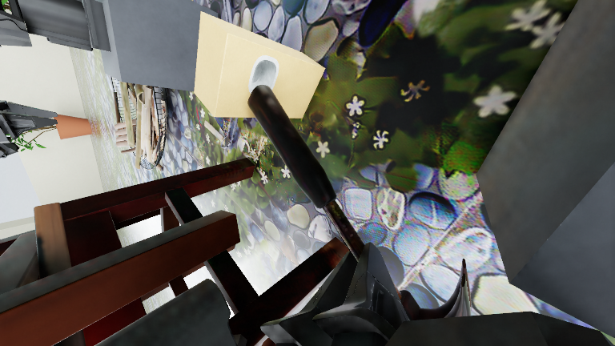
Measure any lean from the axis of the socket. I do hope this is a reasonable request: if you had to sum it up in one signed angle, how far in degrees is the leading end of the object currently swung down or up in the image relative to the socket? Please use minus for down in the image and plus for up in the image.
+12°
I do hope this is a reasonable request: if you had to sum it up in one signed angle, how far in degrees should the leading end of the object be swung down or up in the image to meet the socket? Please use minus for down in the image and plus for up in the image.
-12°
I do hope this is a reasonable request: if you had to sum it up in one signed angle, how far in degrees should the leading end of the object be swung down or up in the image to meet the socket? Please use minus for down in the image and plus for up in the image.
-12°
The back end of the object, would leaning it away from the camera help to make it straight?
No
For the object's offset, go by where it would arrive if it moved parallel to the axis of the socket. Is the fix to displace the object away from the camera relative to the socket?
No
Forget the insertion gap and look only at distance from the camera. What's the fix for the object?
Move it toward the camera.
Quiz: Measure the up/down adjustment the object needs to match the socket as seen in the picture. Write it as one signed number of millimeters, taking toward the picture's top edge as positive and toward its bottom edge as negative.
+17 mm
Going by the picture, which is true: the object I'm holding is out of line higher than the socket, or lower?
lower
